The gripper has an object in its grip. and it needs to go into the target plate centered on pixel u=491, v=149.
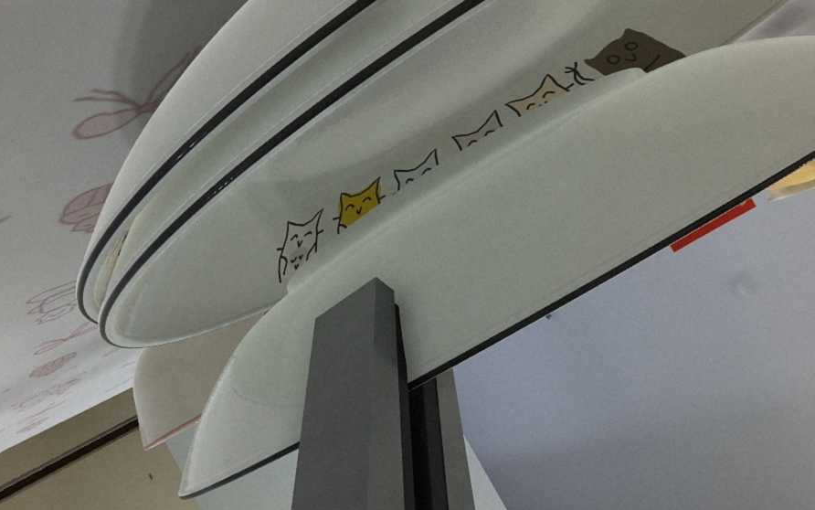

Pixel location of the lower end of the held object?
(458, 192)
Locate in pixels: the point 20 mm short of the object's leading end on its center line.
(496, 254)
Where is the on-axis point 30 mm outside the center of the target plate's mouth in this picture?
(552, 254)
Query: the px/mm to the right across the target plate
4.2
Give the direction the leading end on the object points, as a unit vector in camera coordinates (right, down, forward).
[-0.50, -0.86, 0.09]
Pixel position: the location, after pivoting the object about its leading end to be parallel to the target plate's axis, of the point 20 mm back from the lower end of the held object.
(495, 255)
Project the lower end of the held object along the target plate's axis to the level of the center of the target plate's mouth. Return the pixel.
(453, 182)
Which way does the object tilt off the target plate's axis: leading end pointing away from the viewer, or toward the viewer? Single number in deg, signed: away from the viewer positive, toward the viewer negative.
0
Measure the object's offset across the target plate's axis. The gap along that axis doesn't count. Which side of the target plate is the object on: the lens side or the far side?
the far side
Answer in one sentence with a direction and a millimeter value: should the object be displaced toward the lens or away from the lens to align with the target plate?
It should be displaced 17.5 mm toward the lens.
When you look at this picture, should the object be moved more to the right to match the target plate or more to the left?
right
